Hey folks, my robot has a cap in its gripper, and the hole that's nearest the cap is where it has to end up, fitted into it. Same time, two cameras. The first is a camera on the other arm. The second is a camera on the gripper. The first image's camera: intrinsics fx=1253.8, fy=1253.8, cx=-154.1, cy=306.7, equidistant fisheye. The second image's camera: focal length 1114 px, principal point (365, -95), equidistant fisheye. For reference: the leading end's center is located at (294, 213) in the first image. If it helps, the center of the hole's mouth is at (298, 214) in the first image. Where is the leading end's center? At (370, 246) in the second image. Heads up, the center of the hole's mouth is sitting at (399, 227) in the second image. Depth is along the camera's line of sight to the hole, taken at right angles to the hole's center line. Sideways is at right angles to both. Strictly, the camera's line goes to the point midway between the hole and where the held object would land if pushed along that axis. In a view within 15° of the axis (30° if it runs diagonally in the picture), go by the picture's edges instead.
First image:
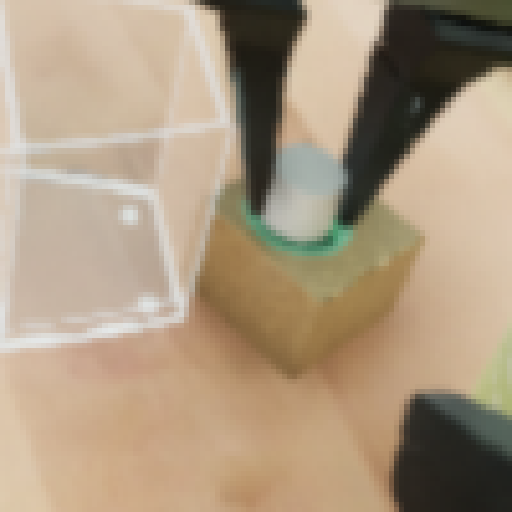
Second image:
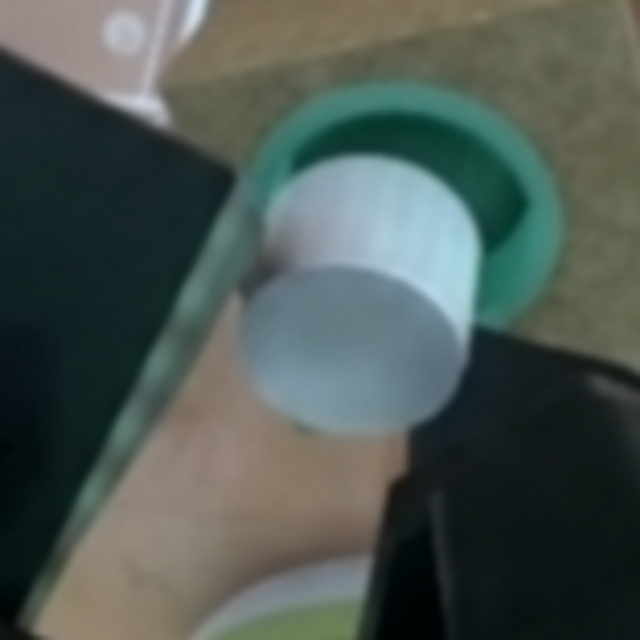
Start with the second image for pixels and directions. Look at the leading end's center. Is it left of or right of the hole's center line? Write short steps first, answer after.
Leading end at (370, 246), hole at (399, 227)
Gap along the axis ≈ 2.3 mm
Pushed straight in, it lands at (373, 235)
Its miss has a component of 24.0 px left
Scale that way ≈ 9.21 px/mm
Offset = 24.0 / 9.21 = 2.6 mm
=> left
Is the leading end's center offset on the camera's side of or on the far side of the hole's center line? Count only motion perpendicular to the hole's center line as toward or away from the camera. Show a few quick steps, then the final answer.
The second image: leading end at (370, 246), hole at (399, 227)
The first image: leading end at (294, 213), hole at (298, 214)
Let g be the gap along the axis, d the offset away from the second image's camera, and s the offset to the right in the second image
s ≈ -2.6 mm
In the second image it looks 2.7 mm out along the axis: 0.55 g + 0.83 d + 0.02 s = 2.7
In the first image it looks -0.2 mm out along the axis: 0.76 g - 0.55 d + 0.36 s = -0.2
Solving: g = 2.3 mm, d = 1.8 mm
=> far side
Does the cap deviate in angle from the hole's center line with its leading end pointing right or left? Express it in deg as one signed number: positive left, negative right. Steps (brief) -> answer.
Leading end at (370, 246)
10 mm back along its center line: (358, 303)
If it were straight, that would be at (356, 301)
The difference has a component of 2.4 px right
At about 10.05 px/mm, that's 2.4 / 10.05 = 0.2 mm
Its tail end leans asin(0.2 / 10) = 1° that way, so its leading end points left
=> 1
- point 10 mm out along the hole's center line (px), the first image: (306, 189)
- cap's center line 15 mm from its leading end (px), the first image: (308, 176)
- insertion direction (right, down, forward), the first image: [0.01, 0.67, 0.75]
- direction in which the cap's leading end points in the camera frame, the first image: [-0.01, 0.65, 0.76]
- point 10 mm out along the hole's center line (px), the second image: (388, 280)
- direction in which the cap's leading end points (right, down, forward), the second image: [0.12, -0.31, 0.94]
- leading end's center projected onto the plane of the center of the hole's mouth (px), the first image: (292, 219)
